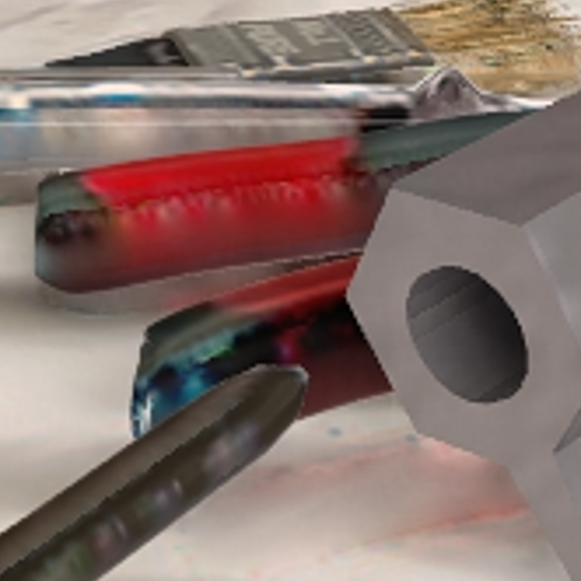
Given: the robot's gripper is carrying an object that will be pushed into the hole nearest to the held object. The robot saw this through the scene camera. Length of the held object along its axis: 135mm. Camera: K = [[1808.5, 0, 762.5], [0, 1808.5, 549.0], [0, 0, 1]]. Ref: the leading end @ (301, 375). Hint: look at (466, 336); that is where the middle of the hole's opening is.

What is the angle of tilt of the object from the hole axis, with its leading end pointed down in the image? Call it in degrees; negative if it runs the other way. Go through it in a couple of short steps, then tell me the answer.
Leading end at (301, 375)
20 mm back along its center line: (101, 519)
If it were straight, that would be at (88, 499)
The difference has a component of 23.7 px down in the image
At about 15.47 px/mm, that's 23.7 / 15.47 = 1.5 mm
Its tail end leans asin(1.5 / 20) = 4° that way, so its leading end points up in the image
=> -4
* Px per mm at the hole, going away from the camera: 8.3
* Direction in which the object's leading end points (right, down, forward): [0.49, -0.54, 0.68]
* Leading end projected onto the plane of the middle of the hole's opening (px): (442, 293)
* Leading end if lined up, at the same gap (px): (328, 420)
